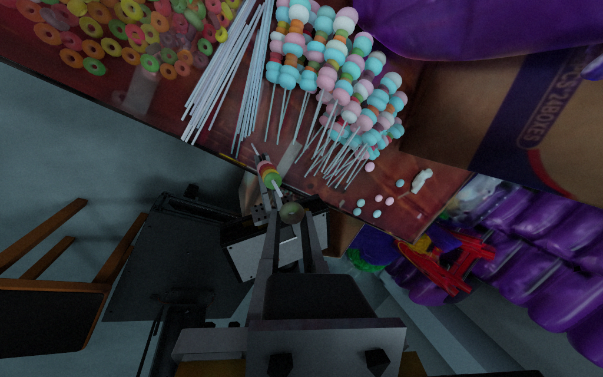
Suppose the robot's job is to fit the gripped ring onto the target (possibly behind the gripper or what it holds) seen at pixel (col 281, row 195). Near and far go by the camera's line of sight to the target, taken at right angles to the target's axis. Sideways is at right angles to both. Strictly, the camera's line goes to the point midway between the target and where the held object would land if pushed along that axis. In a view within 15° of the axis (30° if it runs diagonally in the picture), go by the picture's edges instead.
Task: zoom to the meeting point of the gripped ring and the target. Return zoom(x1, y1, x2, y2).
zoom(240, 150, 340, 250)
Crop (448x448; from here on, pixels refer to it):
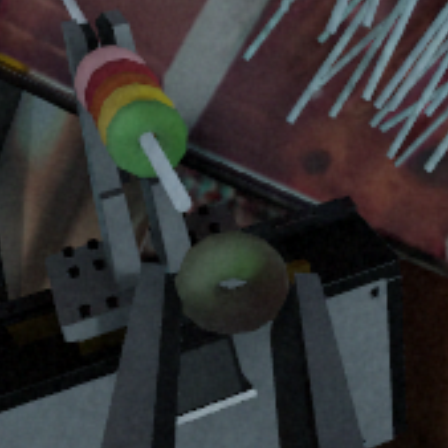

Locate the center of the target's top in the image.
(183, 205)

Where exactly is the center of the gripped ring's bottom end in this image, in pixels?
(232, 268)

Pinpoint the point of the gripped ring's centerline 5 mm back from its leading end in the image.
(232, 288)

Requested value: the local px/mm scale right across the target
5.4

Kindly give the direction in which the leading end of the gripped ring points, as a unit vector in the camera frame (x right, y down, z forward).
[-0.06, -0.53, 0.85]

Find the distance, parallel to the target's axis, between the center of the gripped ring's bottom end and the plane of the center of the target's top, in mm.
22.3 mm

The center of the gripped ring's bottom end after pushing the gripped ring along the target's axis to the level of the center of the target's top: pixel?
(195, 203)

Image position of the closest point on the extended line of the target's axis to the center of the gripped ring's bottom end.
(219, 271)

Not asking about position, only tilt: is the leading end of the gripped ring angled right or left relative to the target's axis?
Right

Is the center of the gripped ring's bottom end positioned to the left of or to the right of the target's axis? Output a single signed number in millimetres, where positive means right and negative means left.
2.1

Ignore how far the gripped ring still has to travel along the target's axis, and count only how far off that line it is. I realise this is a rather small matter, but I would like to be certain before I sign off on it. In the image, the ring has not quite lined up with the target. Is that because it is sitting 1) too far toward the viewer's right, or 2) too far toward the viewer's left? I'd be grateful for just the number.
1
